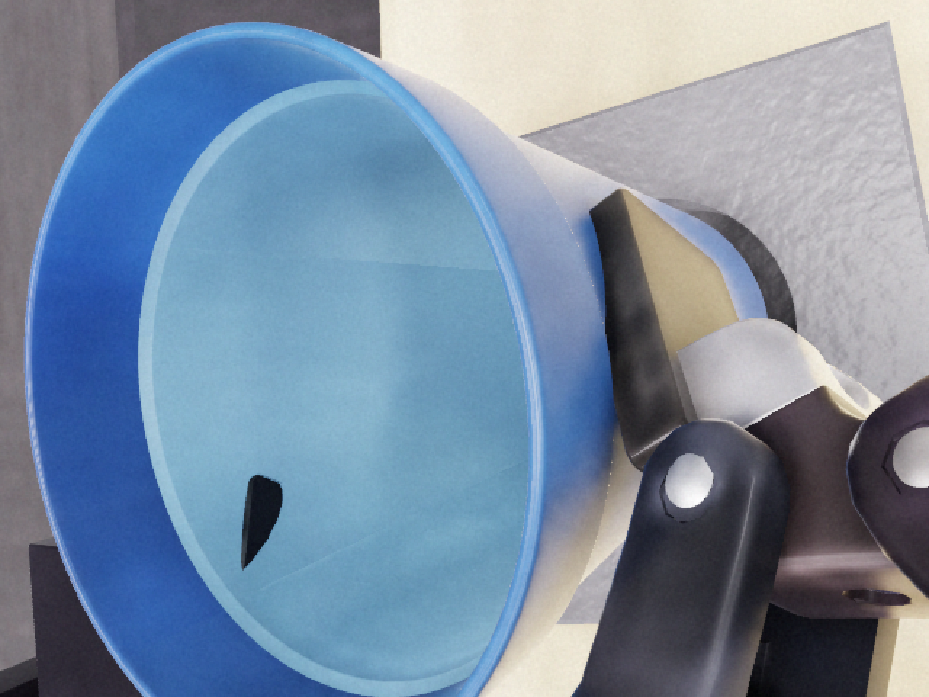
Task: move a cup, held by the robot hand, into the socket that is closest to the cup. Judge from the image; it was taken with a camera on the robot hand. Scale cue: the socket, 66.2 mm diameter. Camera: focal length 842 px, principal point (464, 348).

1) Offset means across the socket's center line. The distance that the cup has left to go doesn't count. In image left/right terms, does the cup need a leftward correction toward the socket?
Yes
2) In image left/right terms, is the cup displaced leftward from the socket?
No
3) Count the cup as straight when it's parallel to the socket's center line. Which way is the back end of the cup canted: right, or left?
It's canted left.
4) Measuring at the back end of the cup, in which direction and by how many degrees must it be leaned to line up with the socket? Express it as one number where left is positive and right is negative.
-8°
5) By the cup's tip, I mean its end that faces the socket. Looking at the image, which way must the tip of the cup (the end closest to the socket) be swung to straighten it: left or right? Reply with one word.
left
